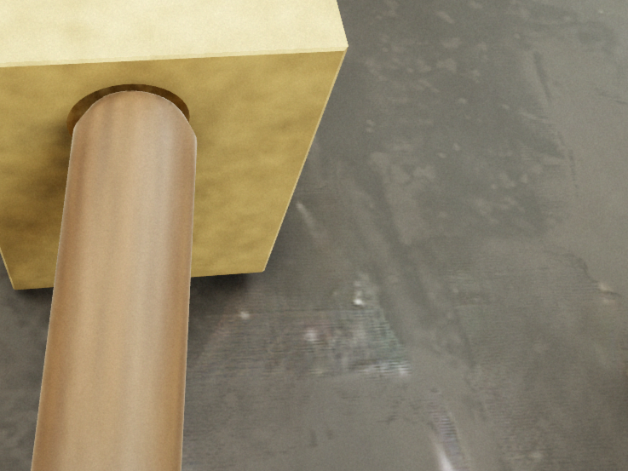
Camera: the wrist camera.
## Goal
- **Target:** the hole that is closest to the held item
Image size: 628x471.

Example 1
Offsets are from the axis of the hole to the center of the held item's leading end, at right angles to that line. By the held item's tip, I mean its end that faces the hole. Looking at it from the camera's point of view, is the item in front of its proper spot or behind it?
front
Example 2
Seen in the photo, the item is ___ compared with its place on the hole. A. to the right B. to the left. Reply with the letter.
A
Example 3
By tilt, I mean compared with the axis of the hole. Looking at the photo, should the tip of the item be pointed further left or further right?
It should be pointed further left.
